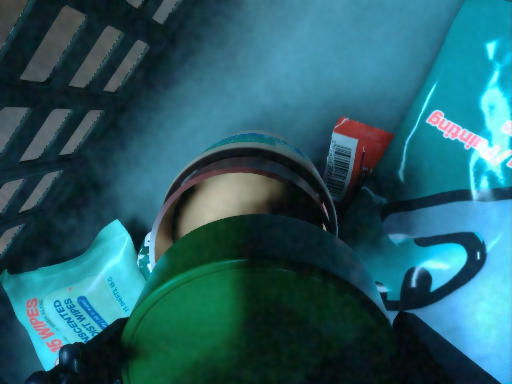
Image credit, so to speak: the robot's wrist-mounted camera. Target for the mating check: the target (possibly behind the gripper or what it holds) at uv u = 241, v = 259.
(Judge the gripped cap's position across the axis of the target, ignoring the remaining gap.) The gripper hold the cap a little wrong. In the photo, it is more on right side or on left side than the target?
Right side

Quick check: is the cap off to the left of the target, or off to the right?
It's off to the right.

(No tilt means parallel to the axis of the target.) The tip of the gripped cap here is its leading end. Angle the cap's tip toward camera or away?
away

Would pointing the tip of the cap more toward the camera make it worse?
Yes

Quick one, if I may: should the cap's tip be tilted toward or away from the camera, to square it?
Away

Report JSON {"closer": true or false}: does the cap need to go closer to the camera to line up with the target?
{"closer": true}

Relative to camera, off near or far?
Far

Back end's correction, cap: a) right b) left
b
